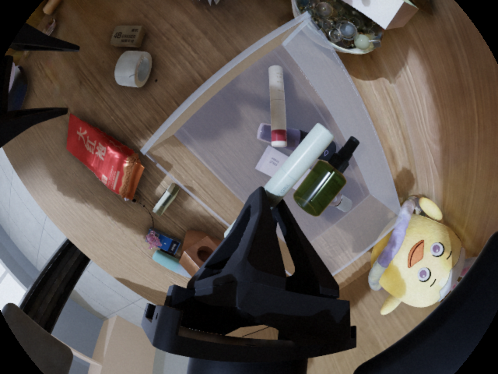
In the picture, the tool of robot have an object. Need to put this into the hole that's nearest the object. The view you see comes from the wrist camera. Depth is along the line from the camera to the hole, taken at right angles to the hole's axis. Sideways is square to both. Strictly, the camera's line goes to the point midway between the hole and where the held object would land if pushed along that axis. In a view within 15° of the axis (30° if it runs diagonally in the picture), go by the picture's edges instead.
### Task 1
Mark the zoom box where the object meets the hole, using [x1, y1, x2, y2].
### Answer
[160, 200, 270, 310]
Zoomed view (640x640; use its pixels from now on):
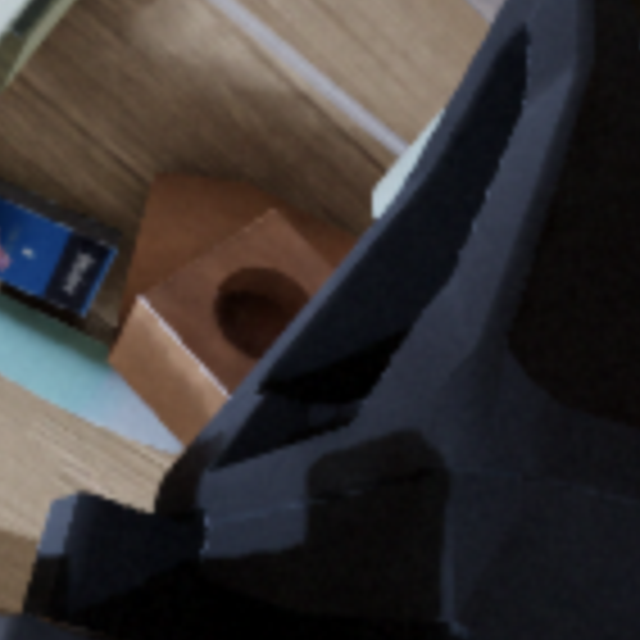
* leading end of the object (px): [419, 223]
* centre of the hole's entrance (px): [267, 314]
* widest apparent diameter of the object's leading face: 113 px
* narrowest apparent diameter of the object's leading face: 71 px
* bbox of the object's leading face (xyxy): [369, 178, 466, 270]
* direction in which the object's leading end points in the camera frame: [-0.56, 0.71, 0.42]
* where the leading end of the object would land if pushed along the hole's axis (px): [280, 394]
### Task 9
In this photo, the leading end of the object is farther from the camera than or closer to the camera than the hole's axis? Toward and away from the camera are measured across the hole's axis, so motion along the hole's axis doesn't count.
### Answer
closer
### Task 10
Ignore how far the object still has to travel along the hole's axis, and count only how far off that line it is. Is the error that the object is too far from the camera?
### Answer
No
